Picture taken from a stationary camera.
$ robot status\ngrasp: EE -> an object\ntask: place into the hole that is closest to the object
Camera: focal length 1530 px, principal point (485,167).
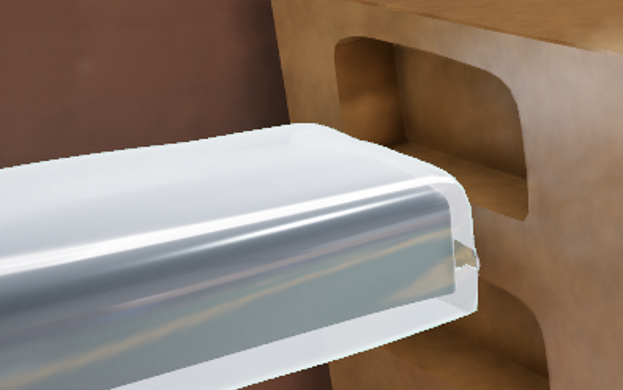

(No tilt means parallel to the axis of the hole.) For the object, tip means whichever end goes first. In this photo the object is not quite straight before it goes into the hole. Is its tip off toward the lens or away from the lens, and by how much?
Away from the lens, 2.7°
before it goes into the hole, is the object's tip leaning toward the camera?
no
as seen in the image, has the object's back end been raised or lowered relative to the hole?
it's been raised.
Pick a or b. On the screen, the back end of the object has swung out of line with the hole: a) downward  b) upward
b
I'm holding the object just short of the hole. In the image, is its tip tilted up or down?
Down
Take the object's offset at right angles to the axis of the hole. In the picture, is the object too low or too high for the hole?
It's too low in the picture.
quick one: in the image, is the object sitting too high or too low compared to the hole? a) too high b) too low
b
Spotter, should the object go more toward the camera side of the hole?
No
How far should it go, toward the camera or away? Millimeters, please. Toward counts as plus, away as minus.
-0.9 mm
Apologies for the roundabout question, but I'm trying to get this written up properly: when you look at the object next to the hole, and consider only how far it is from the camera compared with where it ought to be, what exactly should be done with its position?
Move it farther from the camera
